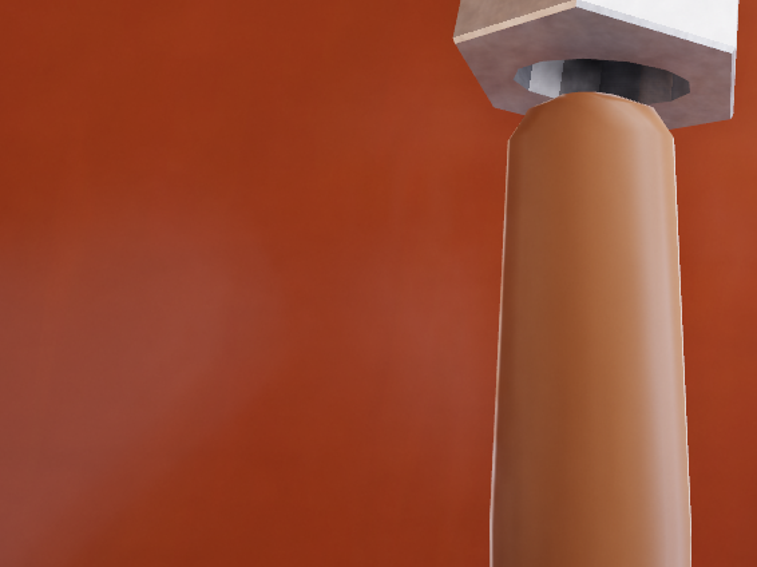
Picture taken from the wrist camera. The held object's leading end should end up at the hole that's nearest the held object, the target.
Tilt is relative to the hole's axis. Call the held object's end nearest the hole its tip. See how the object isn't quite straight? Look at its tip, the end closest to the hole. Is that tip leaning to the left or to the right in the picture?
Left

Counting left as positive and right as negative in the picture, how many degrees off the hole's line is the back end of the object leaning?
-7°

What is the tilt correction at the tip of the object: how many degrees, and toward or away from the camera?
12° away from the camera

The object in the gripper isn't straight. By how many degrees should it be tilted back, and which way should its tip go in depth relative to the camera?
12°, tip away from the camera

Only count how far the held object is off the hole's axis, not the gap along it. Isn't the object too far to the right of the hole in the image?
No

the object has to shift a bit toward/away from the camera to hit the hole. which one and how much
away, 3.4 mm
